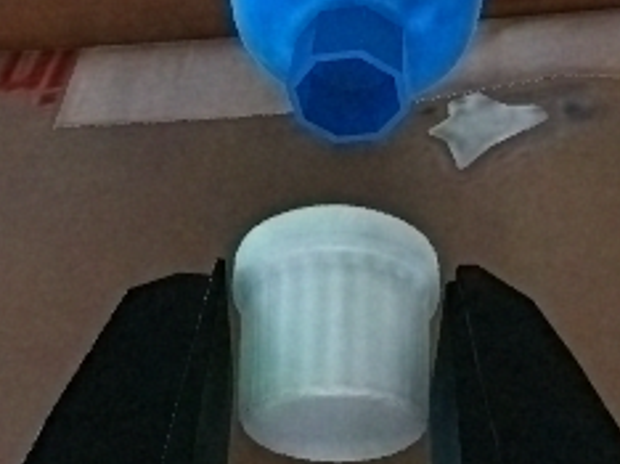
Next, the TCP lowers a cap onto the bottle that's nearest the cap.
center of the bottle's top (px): (348, 98)
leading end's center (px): (336, 265)
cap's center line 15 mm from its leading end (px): (334, 365)
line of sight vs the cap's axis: 54 degrees
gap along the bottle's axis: 34 mm
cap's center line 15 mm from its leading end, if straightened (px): (326, 365)
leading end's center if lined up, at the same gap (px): (330, 267)
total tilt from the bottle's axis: 4 degrees
